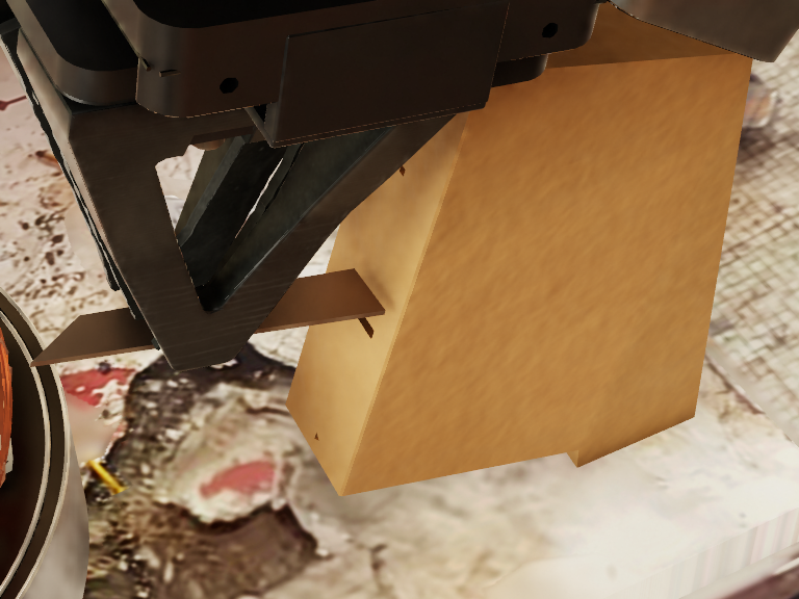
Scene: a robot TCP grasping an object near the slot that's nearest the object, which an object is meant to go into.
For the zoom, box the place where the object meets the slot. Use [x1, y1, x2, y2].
[230, 150, 500, 420]
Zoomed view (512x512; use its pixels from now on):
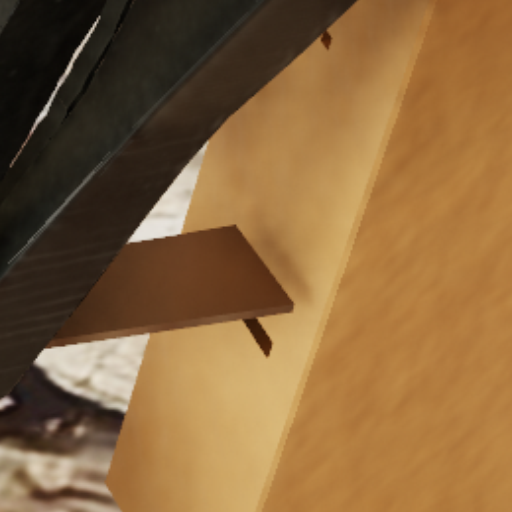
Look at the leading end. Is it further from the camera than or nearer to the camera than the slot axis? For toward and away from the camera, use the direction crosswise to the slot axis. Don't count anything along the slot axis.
nearer
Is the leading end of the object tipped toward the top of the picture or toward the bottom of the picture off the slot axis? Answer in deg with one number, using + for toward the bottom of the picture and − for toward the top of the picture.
-2
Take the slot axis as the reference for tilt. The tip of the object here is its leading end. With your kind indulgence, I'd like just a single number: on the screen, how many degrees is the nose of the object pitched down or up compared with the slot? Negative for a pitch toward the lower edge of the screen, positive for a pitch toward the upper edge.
+2°
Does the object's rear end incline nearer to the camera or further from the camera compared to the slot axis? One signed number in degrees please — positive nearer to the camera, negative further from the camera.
0
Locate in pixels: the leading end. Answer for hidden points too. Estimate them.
x=264, y=267
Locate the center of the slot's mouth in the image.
x=240, y=305
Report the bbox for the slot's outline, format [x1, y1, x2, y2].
[209, 253, 273, 359]
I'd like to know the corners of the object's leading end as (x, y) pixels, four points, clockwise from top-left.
x=236, y=224, x=294, y=304, x=292, y=312, x=234, y=232
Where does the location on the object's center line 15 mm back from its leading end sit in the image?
x=123, y=292
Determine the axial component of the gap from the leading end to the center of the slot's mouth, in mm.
2.5 mm
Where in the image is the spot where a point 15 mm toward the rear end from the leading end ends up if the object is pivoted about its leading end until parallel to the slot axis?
x=122, y=287
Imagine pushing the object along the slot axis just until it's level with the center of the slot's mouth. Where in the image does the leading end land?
x=286, y=264
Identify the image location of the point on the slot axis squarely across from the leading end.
x=218, y=309
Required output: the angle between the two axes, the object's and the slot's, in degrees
2°
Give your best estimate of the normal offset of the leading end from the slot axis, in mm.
10.7 mm
